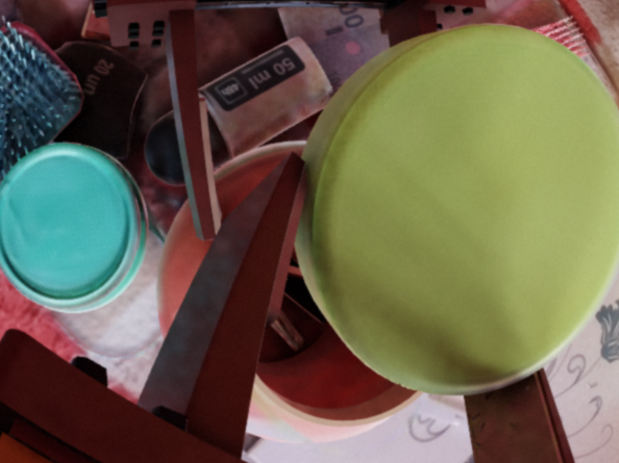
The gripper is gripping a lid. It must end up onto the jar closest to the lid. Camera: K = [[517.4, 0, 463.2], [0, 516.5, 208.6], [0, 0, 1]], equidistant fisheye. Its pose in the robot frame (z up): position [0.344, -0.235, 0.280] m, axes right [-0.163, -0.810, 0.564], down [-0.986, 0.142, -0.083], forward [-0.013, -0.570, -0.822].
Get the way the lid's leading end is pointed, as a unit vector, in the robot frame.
[0.25, -0.11, -0.96]

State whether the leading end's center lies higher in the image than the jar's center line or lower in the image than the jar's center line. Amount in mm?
26.2 mm higher

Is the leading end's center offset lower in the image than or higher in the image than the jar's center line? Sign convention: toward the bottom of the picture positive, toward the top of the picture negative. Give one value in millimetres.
-26.2

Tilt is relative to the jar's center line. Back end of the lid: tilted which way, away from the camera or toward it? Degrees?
Toward the camera, 3.2°

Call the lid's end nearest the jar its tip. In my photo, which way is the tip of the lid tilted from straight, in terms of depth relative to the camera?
Away from the camera

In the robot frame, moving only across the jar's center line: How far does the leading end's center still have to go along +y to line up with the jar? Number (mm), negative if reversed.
14.7

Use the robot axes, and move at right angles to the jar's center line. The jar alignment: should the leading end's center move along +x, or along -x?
-x

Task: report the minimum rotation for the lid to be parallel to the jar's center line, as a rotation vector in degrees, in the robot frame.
[6, 15, 0]

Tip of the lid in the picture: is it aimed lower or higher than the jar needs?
higher

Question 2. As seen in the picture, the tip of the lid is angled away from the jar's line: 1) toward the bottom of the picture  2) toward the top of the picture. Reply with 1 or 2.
2

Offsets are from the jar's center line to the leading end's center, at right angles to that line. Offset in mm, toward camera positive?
-9.5 mm
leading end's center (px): [468, 208]
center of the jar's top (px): [354, 304]
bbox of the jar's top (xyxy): [227, 178, 460, 427]
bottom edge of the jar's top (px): [356, 427]
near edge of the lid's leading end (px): [293, 193]
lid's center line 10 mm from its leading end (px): [490, 216]
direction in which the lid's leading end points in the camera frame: [-0.50, -0.19, 0.85]
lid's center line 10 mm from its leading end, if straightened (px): [493, 204]
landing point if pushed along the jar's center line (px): [383, 220]
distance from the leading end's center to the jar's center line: 27.8 mm
